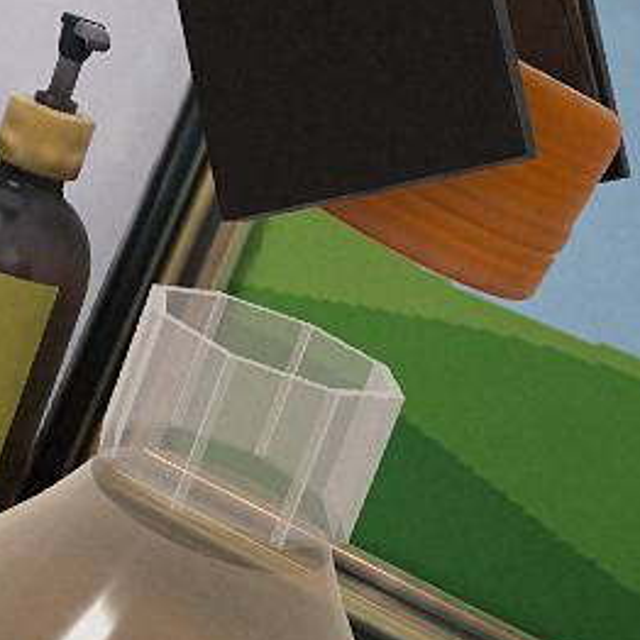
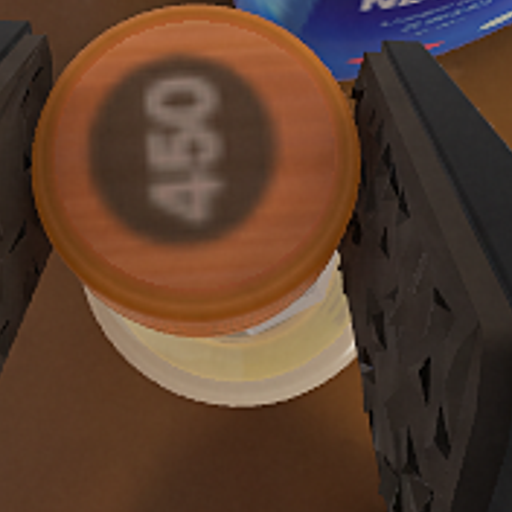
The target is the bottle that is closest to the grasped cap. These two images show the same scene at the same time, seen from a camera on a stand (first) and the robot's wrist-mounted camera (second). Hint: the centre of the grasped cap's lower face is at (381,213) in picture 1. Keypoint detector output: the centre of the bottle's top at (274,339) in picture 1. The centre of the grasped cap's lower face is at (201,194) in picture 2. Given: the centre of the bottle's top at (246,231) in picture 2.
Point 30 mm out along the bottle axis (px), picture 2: (253,224)
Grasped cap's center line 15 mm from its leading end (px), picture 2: (196,158)
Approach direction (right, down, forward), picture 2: [0.00, 0.16, 0.99]
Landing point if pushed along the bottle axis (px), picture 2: (204,202)
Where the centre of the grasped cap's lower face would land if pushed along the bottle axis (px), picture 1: (328,350)

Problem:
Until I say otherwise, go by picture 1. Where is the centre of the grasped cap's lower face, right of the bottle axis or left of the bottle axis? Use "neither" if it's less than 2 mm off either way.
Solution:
Right

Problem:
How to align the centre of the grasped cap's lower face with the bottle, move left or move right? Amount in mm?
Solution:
Left, 5.3 mm

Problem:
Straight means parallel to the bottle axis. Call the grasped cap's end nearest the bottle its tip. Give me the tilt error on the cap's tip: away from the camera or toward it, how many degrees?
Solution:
Away from the camera, 3°

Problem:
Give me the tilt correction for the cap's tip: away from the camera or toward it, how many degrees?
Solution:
Toward the camera, 3°

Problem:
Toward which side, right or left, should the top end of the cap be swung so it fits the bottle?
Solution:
left

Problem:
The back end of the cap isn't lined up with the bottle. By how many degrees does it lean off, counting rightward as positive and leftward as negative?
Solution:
+9°

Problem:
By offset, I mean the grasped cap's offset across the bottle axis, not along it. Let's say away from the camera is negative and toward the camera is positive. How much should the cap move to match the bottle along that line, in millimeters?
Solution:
+4.2 mm
